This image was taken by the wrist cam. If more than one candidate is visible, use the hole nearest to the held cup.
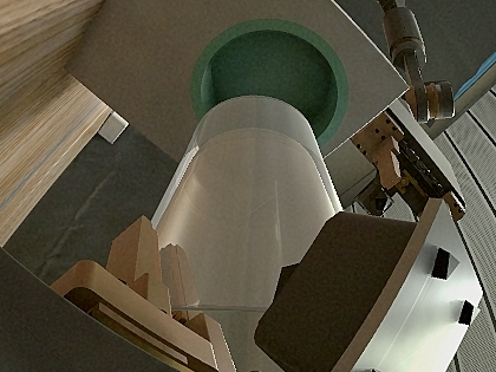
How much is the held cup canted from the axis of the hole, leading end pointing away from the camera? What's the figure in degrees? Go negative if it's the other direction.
-11.3
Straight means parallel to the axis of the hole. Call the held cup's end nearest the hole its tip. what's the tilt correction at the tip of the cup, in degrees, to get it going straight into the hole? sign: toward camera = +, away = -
-11.3°
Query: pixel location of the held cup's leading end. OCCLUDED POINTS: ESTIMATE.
(254, 141)
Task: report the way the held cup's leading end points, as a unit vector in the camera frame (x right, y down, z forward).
[0.10, -0.63, 0.77]
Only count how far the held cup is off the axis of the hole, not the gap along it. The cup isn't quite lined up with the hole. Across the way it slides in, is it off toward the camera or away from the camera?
away
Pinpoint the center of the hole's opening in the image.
(268, 97)
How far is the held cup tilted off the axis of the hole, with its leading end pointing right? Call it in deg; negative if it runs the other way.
-4.6
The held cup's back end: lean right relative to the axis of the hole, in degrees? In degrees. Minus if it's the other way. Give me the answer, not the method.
+4.6
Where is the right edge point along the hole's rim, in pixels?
(336, 106)
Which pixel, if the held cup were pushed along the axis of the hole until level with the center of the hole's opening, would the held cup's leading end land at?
(255, 132)
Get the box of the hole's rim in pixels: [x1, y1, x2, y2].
[201, 29, 337, 155]
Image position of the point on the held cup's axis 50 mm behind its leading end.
(250, 224)
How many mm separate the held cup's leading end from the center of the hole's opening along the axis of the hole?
9.5 mm
